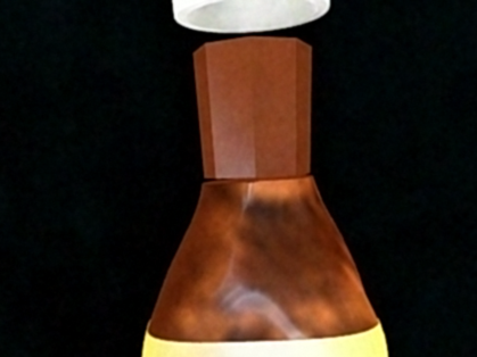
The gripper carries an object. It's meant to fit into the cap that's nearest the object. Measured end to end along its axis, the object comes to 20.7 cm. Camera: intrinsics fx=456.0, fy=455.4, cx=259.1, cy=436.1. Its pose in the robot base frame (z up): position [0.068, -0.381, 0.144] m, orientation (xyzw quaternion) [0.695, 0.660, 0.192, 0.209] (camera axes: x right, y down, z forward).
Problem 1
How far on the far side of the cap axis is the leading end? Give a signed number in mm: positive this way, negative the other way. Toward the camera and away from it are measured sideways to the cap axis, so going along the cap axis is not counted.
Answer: 1.5

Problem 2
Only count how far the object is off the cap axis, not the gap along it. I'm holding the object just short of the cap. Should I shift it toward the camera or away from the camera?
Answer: I should shift it toward the camera.

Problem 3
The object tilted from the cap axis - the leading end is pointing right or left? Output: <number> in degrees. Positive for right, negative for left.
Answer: 1

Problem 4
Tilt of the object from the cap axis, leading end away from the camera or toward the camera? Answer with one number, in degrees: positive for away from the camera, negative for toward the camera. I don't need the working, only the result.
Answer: 1

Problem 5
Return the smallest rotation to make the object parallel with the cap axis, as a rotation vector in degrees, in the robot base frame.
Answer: [0, 1, 1]

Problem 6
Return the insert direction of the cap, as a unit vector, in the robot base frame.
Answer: [-1.00, 0.00, -0.01]

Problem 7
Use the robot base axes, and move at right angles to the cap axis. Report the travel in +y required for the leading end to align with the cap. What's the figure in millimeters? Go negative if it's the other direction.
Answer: 0.3

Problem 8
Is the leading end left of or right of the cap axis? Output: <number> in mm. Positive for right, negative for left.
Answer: -0.2
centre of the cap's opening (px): (251, 15)
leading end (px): (252, 49)
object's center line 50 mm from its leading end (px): (262, 303)
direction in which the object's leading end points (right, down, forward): [-0.04, -0.85, -0.52]
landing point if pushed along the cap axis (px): (250, 17)
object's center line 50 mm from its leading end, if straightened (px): (264, 302)
